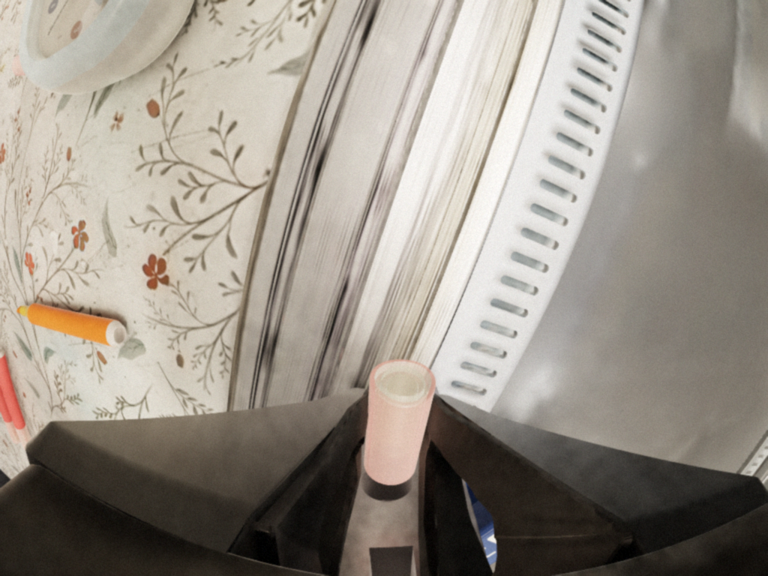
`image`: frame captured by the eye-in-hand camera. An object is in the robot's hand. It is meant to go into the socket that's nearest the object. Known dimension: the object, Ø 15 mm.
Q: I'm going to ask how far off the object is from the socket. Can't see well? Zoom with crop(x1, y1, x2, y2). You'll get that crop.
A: crop(260, 286, 550, 576)
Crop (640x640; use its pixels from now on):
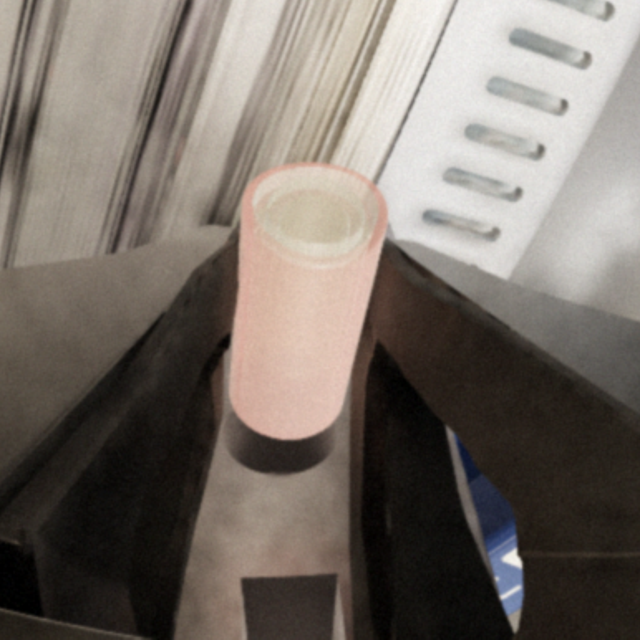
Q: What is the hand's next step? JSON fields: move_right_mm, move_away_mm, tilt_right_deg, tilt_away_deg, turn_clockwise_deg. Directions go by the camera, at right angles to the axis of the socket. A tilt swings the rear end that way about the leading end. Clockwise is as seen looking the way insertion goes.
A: {"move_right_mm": -1.0, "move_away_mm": 6.5, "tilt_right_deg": -5, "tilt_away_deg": 13, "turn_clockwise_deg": 0}
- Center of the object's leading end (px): (286, 391)
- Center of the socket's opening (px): (280, 431)
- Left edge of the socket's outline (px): (222, 431)
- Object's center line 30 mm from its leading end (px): (311, 242)
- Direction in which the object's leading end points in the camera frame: [-0.07, 0.86, 0.50]
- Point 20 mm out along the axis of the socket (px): (278, 336)
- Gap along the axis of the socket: 15.8 mm
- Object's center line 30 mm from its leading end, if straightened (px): (284, 202)
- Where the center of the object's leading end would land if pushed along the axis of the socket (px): (287, 463)
